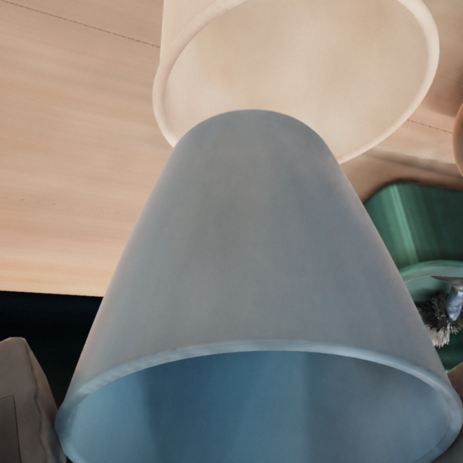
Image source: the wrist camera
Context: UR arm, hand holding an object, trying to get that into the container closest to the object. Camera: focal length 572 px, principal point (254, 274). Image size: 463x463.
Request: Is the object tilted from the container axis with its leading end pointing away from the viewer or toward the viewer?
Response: away
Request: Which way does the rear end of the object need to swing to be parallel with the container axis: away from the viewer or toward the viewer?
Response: away
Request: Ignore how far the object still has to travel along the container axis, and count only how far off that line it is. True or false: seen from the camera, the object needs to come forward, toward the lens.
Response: False
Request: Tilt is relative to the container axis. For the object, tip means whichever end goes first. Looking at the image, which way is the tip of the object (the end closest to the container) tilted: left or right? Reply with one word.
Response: right
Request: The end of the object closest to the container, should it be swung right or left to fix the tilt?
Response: It should be swung left.
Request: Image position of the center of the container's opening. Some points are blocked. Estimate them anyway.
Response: (296, 99)
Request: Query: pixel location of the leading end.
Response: (250, 174)
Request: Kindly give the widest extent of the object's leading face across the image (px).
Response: 163
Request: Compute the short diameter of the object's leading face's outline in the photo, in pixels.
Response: 123
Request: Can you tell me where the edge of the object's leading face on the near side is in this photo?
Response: (234, 106)
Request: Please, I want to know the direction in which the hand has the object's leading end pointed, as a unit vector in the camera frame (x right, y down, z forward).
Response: [-0.03, -0.79, 0.61]
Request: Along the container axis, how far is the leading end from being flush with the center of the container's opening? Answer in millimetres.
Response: 26 mm
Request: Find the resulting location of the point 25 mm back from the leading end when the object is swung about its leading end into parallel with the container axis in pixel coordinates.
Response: (263, 250)
